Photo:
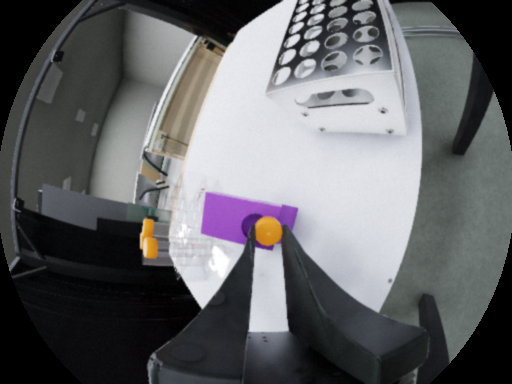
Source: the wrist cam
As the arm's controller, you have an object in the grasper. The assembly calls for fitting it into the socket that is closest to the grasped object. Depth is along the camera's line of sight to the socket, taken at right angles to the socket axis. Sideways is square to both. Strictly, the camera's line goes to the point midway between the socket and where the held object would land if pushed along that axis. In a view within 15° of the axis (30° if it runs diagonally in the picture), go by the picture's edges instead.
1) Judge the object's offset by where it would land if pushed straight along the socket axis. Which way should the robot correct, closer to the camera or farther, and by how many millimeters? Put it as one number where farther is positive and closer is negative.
+5.2 mm
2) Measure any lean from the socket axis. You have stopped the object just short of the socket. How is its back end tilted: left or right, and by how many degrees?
Right, 10°
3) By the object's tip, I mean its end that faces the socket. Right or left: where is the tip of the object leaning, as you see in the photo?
left
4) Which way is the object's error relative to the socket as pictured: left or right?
Right
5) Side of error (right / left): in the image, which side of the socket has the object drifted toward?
Right
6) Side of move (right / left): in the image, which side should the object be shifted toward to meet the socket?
Left
